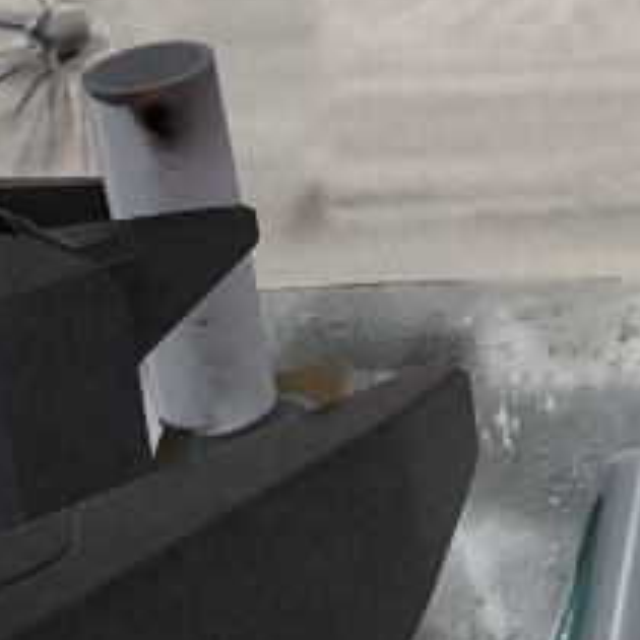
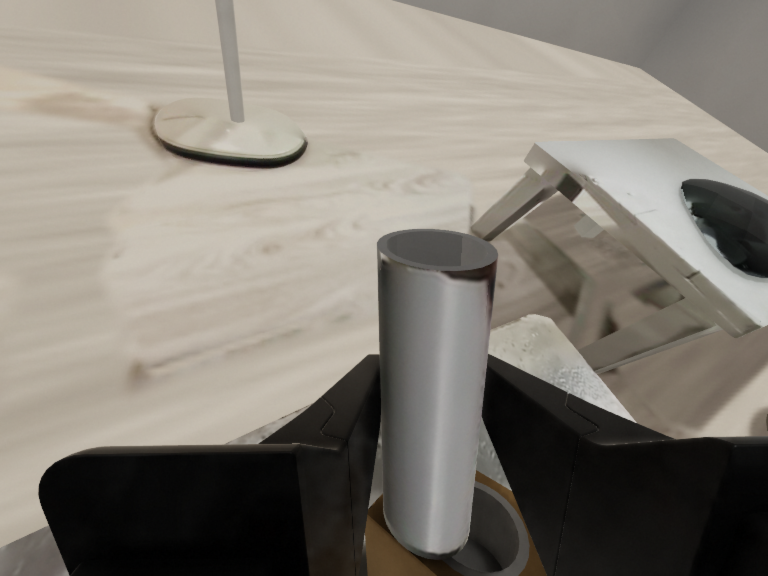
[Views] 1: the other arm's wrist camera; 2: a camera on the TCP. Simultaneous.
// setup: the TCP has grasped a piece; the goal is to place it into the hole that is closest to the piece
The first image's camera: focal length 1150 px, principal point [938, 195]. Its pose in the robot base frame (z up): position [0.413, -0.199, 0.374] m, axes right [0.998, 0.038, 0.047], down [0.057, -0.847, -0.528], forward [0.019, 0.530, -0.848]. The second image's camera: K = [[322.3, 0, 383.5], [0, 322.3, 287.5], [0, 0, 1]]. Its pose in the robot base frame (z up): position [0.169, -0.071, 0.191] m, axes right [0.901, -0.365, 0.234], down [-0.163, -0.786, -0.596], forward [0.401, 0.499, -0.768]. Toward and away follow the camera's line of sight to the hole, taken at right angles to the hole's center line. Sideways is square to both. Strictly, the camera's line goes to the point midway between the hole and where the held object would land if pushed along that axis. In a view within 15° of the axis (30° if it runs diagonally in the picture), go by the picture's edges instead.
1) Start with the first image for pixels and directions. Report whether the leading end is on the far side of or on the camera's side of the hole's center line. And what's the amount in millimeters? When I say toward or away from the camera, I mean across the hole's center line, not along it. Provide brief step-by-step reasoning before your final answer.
The first image: leading end at [218, 406], hole at [250, 430]
The second image: leading end at [424, 515], hole at [470, 522]
Let g be the gap along the axis, d the offset away from the first image's camera, and s the offset to the right in the first image
s ≈ -6.5 mm
In the first image it looks 8.8 mm out along the axis: 0.86 g + 0.5 d + 0.01 s = 8.8
In the second image it looks -16.3 mm across the axis (right is positive): -0.98 d + 0.2 s = -16.3
Solving: g = 1.4 mm, d = 15.3 mm
So: Far side, 15.3 mm
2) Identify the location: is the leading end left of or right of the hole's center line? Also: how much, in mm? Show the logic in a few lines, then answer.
Leading end at [218, 406], hole at [250, 430]
Gap along the axis ≈ 1.2 mm
Pushed straight in, it lands at [218, 410]
Its miss has a component of 27.4 px left
Scale that way ≈ 4.18 px/mm
Offset = 27.4 / 4.18 = 6.6 mm
So: Left, 6.6 mm
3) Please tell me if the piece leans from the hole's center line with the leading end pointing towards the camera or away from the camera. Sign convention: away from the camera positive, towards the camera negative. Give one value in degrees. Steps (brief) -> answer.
If it were straight, the piece would be seen about 61° from end-on
It's seen about 60° from end-on
Its back end leans 61 - 60 = 1° towards the camera, so its leading end points away from the camera
So: 1
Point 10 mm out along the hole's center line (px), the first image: [244, 399]
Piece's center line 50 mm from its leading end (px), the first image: [185, 249]
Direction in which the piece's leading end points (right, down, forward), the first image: [-0.07, 0.92, 0.38]
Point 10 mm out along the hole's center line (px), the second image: [472, 502]
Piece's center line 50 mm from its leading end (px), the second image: [428, 404]
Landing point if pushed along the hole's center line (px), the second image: [424, 517]
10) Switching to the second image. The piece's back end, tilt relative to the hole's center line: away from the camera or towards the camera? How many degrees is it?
0 degrees
